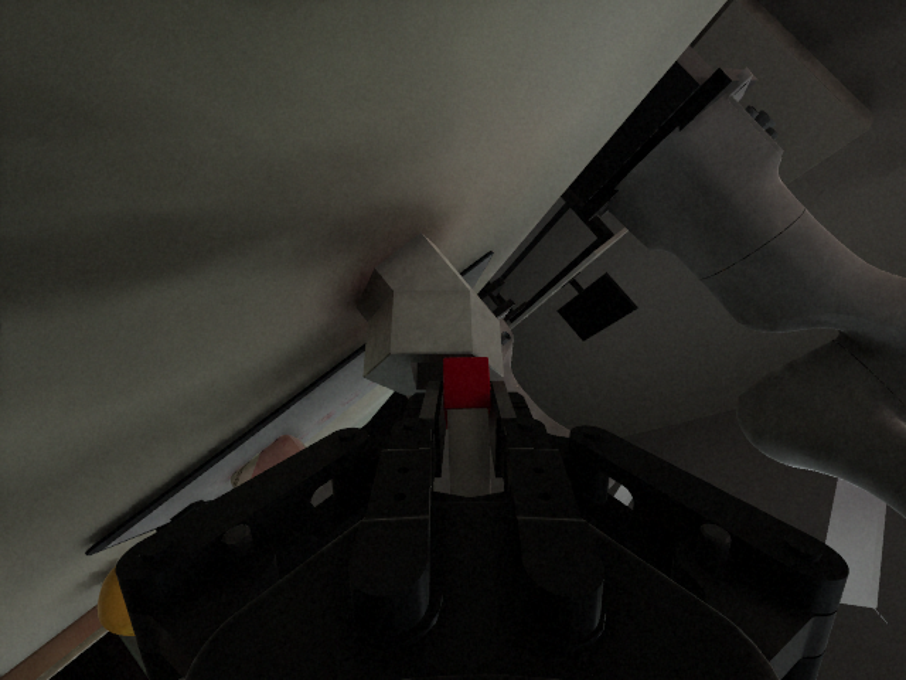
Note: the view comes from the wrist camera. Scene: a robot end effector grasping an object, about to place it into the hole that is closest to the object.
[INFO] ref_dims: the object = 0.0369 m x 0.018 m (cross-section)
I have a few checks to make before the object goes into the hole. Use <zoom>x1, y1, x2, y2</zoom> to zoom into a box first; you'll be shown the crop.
<zoom>380, 230, 640, 490</zoom>
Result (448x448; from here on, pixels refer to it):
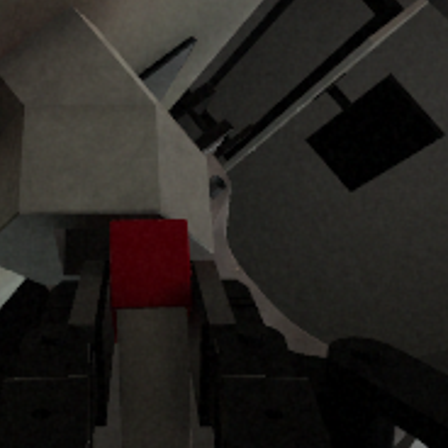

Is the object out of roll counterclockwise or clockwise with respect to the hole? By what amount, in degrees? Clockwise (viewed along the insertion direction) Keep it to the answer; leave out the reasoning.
Counterclockwise, 1 degree

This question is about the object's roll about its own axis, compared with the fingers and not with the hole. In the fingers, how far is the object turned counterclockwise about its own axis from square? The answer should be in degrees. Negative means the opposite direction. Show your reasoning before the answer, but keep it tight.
Across its leading end, its midline runs from (111, 247) to (182, 246)
Square in the fingers, that would run from (111, 248) to (182, 246)
So it's rolled about 1° clockwise
=> -1

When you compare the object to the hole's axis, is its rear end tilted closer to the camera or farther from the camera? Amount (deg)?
Closer, 1 degree

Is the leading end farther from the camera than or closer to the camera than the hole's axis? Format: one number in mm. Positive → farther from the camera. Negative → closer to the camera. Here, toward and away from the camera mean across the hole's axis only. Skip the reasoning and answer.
-13.3

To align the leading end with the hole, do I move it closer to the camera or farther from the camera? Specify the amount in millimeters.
Farther, 13.3 mm

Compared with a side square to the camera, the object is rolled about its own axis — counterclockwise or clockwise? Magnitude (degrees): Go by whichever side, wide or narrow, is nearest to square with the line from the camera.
Clockwise, 2 degrees

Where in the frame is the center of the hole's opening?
(93, 254)

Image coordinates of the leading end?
(146, 247)

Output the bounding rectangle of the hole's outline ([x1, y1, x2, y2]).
[52, 228, 129, 275]

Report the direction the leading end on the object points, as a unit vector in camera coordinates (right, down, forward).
[-0.02, -0.90, 0.43]

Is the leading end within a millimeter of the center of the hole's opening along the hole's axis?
No

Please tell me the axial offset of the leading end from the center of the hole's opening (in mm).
2.9 mm

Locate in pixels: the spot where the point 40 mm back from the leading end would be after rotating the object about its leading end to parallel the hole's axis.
(151, 411)

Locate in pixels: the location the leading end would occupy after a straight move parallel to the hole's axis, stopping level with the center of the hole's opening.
(146, 236)
